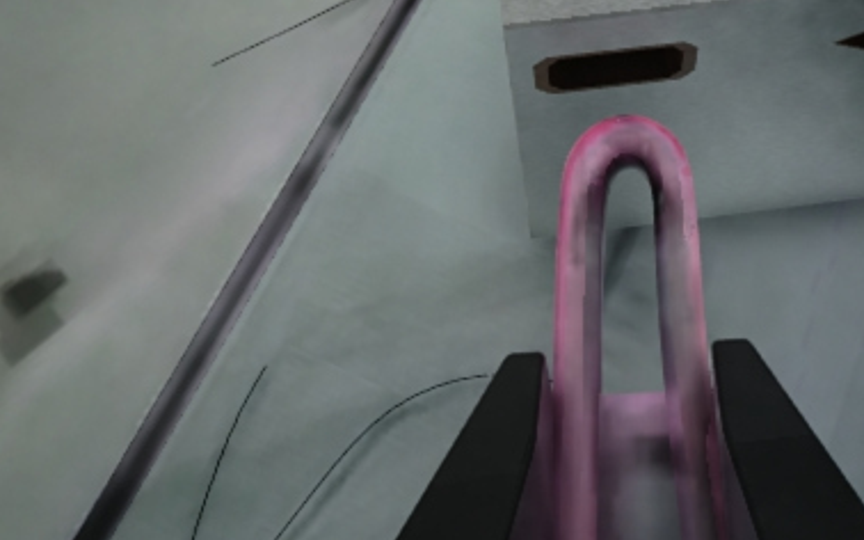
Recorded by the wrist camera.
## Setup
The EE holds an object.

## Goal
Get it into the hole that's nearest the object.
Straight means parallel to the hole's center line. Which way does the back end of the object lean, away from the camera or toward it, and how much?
Toward the camera, 4 degrees.
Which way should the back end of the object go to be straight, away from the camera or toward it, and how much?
Away from the camera, 4 degrees.
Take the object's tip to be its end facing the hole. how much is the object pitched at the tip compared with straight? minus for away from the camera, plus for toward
-4°
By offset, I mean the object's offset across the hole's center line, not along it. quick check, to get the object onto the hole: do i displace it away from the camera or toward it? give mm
away from the camera, 1.6 mm
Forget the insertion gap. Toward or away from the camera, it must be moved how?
Away from the camera
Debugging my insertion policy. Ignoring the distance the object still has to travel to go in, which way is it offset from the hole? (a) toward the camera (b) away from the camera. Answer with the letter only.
a
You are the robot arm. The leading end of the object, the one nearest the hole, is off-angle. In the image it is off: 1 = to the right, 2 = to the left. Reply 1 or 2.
1
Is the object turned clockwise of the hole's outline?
No.
